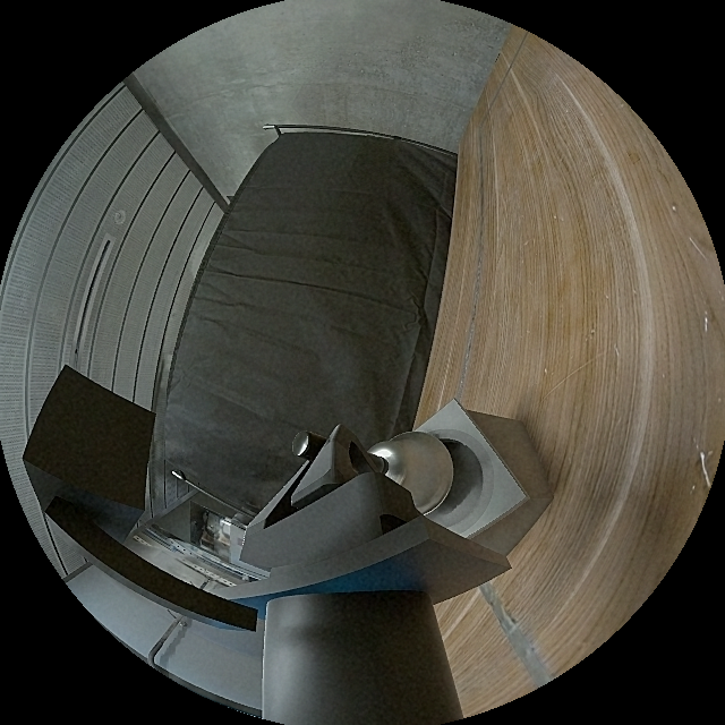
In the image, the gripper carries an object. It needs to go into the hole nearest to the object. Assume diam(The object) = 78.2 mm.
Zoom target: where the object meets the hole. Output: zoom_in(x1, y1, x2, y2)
zoom_in(280, 340, 560, 620)
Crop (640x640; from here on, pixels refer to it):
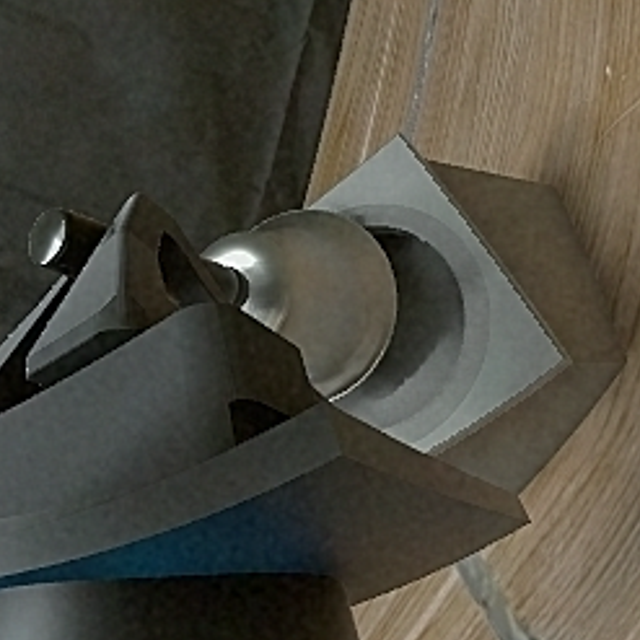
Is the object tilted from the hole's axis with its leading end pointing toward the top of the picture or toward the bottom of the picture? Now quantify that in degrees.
up, 2°
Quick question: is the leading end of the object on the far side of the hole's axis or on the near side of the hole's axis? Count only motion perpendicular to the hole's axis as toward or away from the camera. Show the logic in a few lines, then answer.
Leading end at (298, 307), hole at (360, 327)
Gap along the axis ≈ 6.4 mm
Pushed straight in, it lands at (306, 310)
Its miss has a component of 56.6 px to the far side
Scale that way ≈ 2.32 px/mm
Offset = 56.6 / 2.32 = 24.4 mm
Final answer: far side
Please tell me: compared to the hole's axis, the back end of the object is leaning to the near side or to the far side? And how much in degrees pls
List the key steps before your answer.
If it were straight, the object would be seen about 31° from end-on
It's seen about 26° from end-on
Its back end leans 31 - 26 = 5° to the near side, so its leading end points to the far side
Final answer: near side, 5°
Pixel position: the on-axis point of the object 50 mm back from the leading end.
(230, 292)
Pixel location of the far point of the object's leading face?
(217, 281)
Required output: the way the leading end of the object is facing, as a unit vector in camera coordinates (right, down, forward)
[0.57, 0.45, 0.69]
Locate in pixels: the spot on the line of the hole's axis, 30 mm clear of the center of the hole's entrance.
(324, 317)
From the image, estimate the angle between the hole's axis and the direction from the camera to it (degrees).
24°
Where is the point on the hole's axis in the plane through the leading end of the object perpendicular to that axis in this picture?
(353, 325)
